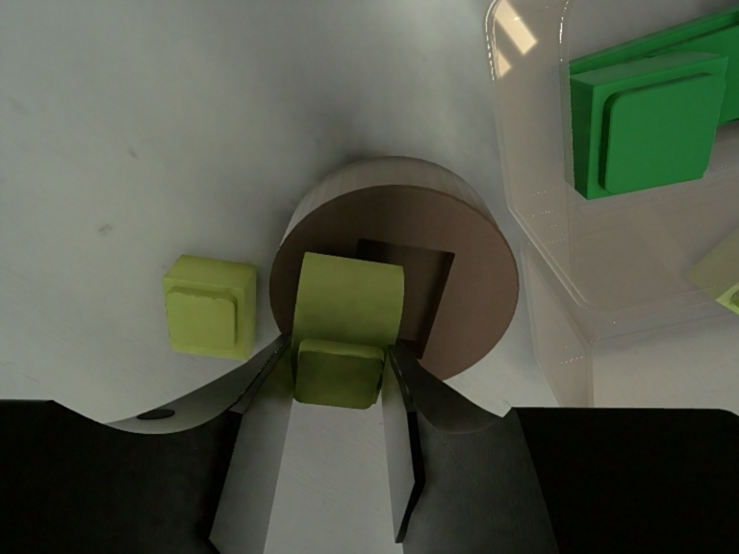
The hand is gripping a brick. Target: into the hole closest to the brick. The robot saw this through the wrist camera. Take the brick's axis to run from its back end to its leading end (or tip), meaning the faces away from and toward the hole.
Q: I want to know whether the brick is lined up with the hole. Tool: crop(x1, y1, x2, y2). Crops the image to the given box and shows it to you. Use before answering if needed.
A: crop(150, 120, 510, 480)
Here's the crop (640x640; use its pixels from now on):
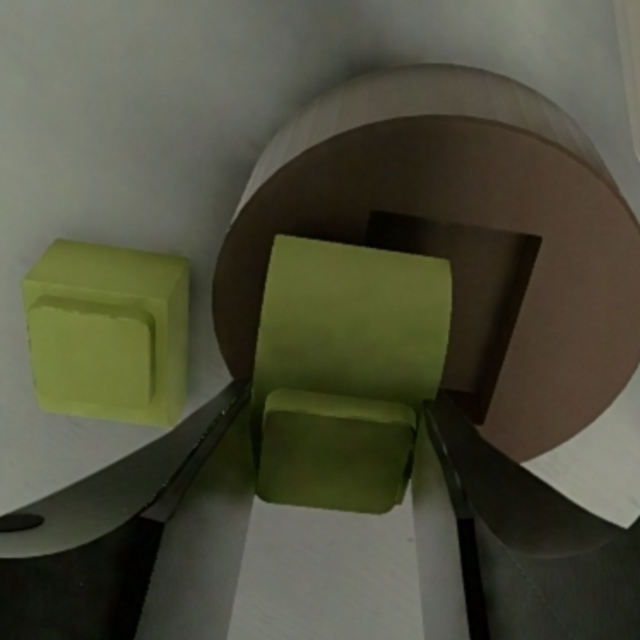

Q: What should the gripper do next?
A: Swing the brick's back end 4° to the near side, pivoting on its leading end. Move the brick 17.4 mm right and 1.9 mm to the near side. Then push it straight in.

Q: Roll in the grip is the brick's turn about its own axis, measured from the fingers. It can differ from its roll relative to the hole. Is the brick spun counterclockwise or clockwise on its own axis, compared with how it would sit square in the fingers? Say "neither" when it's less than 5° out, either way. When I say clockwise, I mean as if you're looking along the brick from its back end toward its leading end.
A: clockwise

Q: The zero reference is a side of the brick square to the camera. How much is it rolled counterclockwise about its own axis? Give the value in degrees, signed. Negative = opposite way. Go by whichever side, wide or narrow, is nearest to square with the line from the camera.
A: -5

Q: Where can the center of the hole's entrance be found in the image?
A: (432, 328)

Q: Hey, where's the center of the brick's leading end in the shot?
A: (344, 344)

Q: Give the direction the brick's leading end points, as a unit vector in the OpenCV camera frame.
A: [0.00, -0.60, 0.80]

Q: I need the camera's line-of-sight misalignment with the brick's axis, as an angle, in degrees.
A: 42°

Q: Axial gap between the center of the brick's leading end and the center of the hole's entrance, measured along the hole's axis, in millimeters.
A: 3.7 mm

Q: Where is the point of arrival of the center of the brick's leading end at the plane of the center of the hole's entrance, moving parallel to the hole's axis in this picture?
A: (346, 333)

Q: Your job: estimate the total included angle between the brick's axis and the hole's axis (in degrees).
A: 5°
